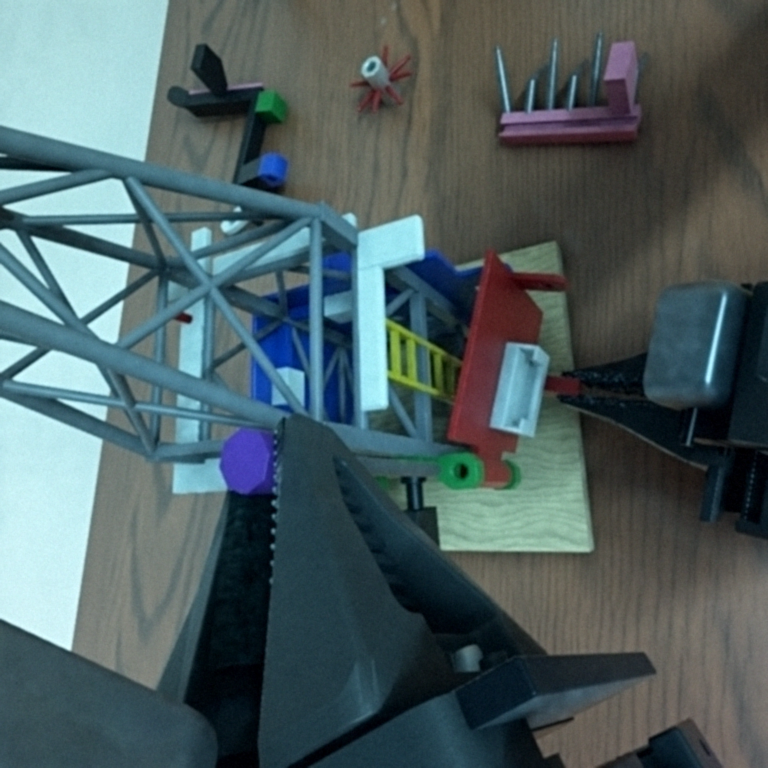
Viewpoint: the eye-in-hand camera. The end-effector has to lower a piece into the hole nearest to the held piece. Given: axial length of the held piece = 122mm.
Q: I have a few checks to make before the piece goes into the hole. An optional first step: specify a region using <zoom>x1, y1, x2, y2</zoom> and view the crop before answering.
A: <zoom>390, 400, 490, 500</zoom>
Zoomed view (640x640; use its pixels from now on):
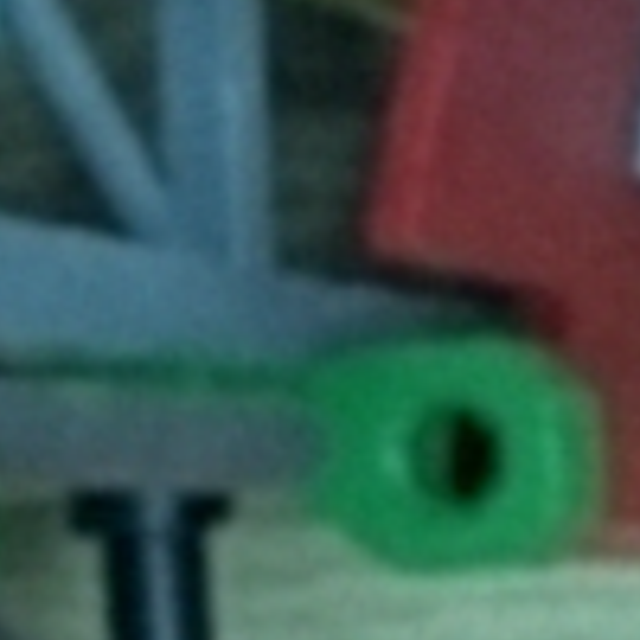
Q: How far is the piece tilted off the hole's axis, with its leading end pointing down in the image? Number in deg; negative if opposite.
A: -1
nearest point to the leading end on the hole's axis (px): (381, 449)
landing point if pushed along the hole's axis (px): (383, 453)
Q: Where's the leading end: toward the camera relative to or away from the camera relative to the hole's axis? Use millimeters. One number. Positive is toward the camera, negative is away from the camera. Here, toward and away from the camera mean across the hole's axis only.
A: -4.5
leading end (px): (319, 447)
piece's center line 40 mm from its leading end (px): (51, 434)
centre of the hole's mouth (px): (443, 455)
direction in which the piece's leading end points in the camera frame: [0.48, 0.15, 0.87]
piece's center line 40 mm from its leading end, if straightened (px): (45, 421)
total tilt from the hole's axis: 1 degree
